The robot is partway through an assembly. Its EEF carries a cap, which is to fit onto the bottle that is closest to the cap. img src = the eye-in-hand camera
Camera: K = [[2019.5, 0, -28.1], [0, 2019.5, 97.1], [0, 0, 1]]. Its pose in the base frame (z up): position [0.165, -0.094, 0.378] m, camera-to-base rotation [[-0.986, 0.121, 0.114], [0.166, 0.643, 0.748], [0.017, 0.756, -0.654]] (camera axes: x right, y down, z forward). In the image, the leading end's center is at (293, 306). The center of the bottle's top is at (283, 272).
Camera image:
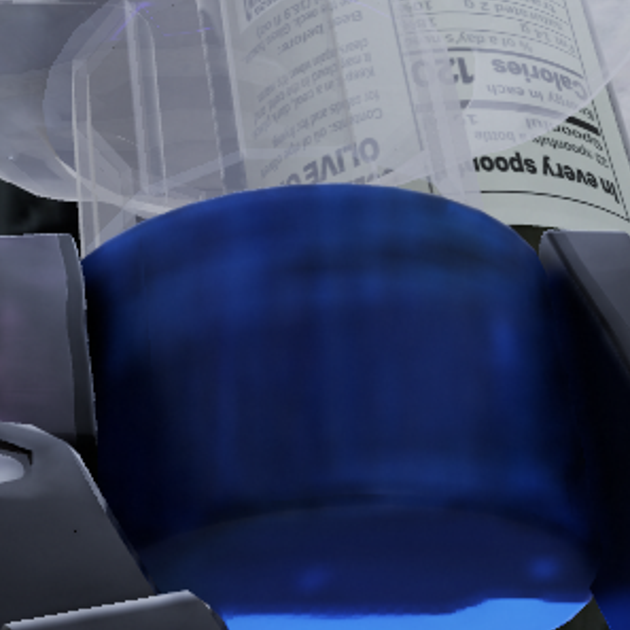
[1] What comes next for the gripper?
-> Swing the cap's rear end 7 degrees nearer to the camera, pivoting on its leading end. Move the cap 5.4 mm further from the camera. Then guide it straight on.
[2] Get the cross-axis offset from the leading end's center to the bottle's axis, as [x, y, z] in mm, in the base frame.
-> [0.3, 5.4, 0.0]
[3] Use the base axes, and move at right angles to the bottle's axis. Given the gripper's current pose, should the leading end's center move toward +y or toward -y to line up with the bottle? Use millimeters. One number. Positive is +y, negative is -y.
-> 5.4
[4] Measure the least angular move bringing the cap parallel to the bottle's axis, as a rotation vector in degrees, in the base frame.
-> [7, -1, 0]
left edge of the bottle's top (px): (80, 299)
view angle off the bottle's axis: 55 degrees
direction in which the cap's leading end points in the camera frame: [-0.01, -0.83, 0.56]
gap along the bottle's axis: 7.4 mm
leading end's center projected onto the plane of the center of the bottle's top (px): (283, 236)
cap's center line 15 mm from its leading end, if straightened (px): (315, 460)
